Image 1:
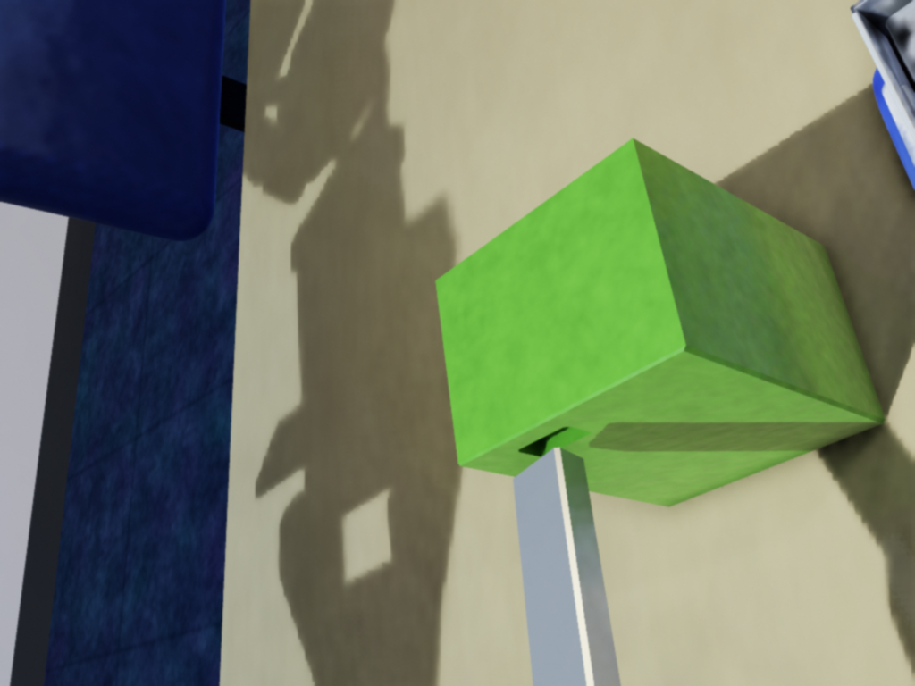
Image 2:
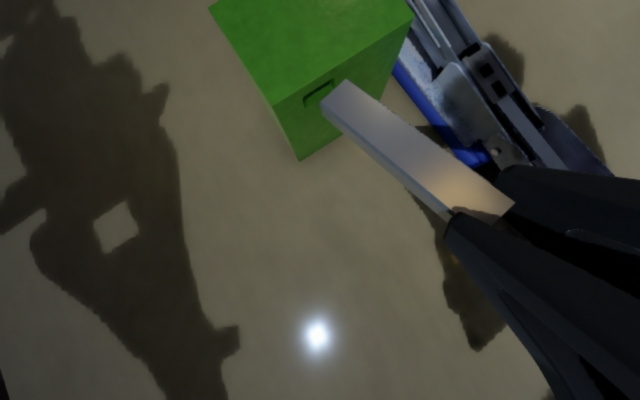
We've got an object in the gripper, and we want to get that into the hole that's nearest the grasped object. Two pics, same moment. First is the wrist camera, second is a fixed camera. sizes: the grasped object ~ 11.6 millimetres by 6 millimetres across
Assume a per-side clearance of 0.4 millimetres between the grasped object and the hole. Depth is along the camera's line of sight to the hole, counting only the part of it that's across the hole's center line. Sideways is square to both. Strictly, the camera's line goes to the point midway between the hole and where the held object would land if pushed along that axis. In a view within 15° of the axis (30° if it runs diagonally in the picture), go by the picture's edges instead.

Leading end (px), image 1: [546, 469]
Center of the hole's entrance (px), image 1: [553, 442]
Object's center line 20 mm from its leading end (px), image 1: [560, 576]
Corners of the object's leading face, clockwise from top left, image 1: [510, 480], [556, 445], [583, 458], [536, 492]
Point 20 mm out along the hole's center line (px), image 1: [573, 554]
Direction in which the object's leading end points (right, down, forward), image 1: [-0.04, -0.71, 0.70]
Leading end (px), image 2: [334, 97]
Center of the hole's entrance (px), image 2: [319, 93]
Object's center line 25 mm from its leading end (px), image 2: [396, 146]
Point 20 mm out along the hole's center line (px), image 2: [352, 141]
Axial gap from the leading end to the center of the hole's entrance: 6.6 mm
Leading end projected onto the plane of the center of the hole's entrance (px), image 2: [323, 80]
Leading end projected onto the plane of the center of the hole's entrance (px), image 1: [540, 433]
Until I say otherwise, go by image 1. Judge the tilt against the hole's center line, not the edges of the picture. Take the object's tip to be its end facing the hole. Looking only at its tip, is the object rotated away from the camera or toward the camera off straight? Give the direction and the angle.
Away from the camera, 17°
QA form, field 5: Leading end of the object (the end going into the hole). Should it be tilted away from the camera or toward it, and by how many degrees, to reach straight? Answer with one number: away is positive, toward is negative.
-17°
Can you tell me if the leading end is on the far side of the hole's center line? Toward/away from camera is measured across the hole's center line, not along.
No
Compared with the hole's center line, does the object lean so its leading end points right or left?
Right
